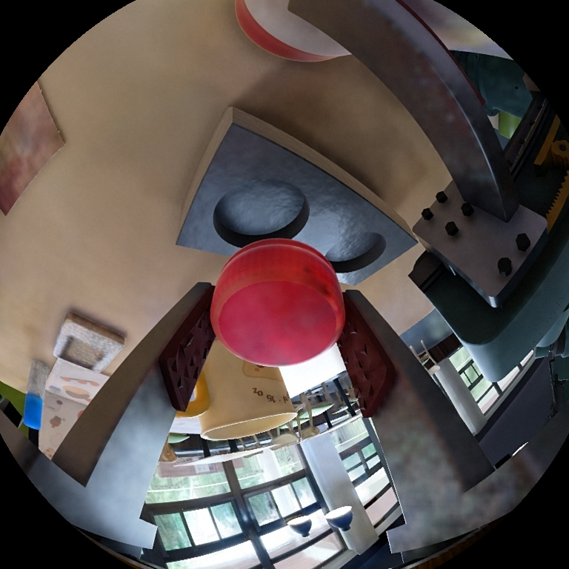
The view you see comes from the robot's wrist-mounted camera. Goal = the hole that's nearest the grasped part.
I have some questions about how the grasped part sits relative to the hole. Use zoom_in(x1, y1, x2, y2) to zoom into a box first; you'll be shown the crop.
zoom_in(100, 70, 410, 380)
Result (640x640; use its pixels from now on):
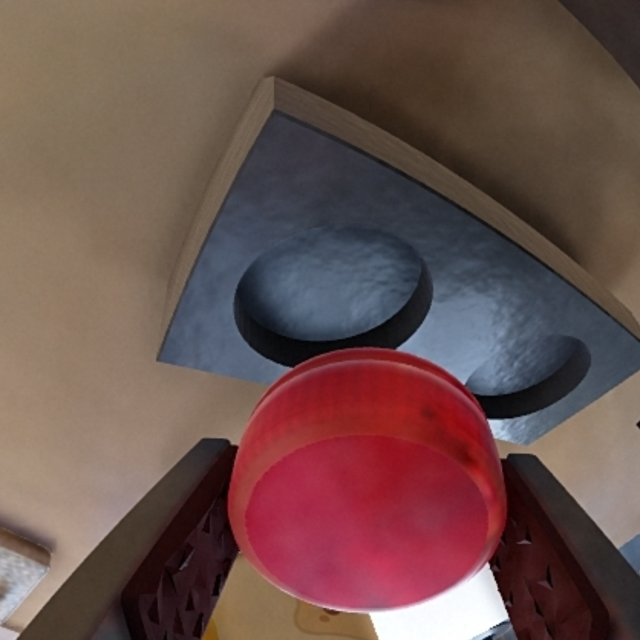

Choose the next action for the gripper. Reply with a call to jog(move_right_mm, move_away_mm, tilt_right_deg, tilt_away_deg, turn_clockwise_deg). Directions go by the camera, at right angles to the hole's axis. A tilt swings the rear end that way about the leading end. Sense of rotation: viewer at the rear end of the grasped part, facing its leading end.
jog(-0.8, 2.1, 7, 28, 0)

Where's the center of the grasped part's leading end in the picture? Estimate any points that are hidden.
[368, 462]

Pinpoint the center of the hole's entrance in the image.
[334, 308]

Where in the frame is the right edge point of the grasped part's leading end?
[492, 448]

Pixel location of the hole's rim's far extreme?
[346, 368]

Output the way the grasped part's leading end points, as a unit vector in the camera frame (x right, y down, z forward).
[-0.01, -0.56, 0.83]

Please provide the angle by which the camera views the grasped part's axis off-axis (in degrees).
36.4

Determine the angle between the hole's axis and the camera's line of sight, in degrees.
44.2

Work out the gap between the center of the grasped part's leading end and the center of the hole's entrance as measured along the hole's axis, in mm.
39

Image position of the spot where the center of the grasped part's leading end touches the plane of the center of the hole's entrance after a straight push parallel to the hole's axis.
[337, 300]

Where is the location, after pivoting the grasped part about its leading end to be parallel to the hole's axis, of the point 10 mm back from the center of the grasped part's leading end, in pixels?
[379, 519]

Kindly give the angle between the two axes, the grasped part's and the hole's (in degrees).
29.1
